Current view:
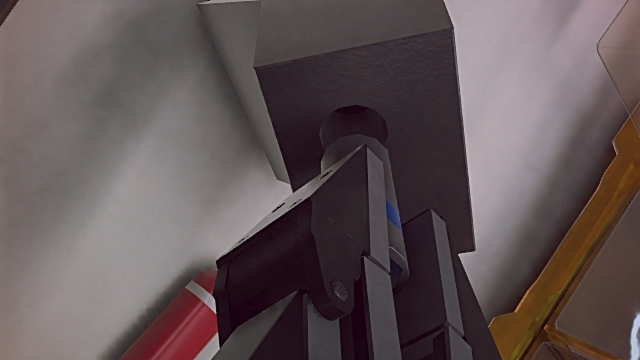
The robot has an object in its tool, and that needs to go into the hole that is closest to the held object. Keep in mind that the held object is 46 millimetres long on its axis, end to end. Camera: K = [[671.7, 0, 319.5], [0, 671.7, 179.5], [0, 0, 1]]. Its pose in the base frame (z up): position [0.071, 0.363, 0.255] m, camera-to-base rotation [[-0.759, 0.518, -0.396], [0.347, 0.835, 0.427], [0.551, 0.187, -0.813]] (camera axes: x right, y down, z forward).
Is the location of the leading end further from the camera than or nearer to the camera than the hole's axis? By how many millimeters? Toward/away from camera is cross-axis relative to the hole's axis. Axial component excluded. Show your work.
Leading end at x=355, y=162, hole at x=353, y=134
Gap along the axis ≈ 12.9 mm
Pushed straight in, it lands at x=353, y=136
Its miss has a component of 2.6 px further from the camera
Scale that way ≈ 2.75 px/mm
Offset = 2.6 / 2.75 = 0.9 mm
Answer: 0.9 mm further
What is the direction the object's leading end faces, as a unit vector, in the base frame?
[-0.61, -0.14, -0.78]
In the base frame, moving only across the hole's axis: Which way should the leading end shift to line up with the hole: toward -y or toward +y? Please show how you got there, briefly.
Move to the right ≈ 0.3 mm, along [-0.78, 0.24, 0.58]
Move further from the camera ≈ -0.9 mm, along [0.07, 0.95, -0.30]
y: 0.3 × 0.24 + -0.9 × 0.95 = -0.8 mm
Answer: -y
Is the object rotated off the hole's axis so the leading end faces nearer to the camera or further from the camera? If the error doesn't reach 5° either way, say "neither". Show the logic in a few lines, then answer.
Leading end at x=355, y=162
10 mm back along its center line: x=357, y=183
If it were straight, that would be at x=357, y=185
The difference has a component of 1.7 px nearer to the camera
At about 2.85 px/mm, that's 1.7 / 2.85 = 0.6 mm
Its tail end leans asin(0.6 / 10) = 3° that way, so its leading end points further from the camera
Answer: neither
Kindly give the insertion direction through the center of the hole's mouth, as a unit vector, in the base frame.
[-0.62, -0.19, -0.76]
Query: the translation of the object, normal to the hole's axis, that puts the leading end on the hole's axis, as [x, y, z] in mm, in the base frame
[-0.3, -0.8, 0.4]
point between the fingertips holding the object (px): x=365, y=216
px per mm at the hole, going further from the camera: 2.8
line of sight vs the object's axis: 34°
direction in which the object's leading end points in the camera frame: [-0.01, -0.58, 0.82]
